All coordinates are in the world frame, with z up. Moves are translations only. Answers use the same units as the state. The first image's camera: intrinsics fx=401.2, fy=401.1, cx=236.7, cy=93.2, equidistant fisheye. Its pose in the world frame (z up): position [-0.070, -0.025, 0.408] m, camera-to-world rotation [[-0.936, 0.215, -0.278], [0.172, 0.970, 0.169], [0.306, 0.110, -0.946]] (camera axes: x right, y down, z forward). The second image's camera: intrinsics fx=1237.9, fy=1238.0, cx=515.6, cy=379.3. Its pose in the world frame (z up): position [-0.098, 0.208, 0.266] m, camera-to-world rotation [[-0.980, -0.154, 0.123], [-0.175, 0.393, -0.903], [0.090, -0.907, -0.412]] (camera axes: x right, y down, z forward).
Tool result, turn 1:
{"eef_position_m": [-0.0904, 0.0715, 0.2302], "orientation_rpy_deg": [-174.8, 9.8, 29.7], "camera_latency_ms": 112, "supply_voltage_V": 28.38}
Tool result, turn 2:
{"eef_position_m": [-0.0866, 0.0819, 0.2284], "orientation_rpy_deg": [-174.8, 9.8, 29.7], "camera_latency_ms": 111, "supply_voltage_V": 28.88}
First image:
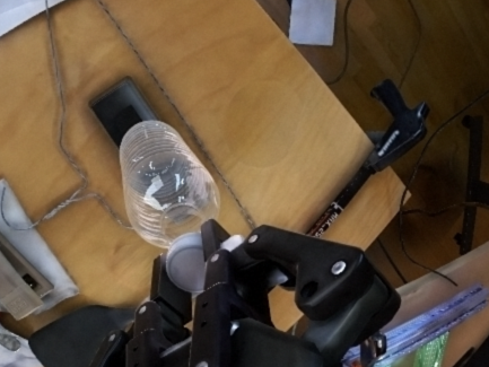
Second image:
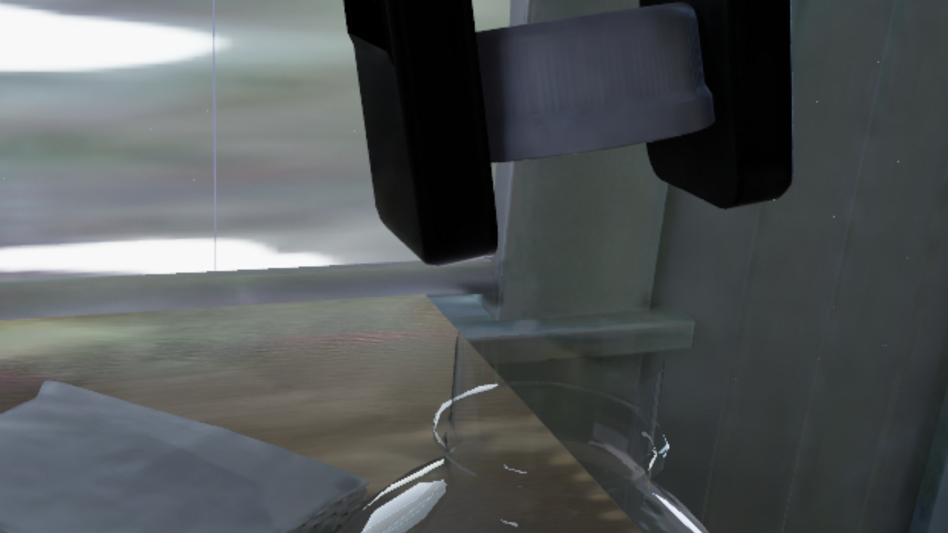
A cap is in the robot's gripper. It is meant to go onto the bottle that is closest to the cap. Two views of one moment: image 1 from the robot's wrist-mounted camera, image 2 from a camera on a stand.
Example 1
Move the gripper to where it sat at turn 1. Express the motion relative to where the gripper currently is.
[-0.0038, -0.0104, 0.0018]
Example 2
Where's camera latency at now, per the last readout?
111 ms
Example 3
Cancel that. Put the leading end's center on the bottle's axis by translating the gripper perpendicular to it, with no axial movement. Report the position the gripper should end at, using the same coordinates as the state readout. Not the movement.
[-0.0872, 0.0798, 0.2284]
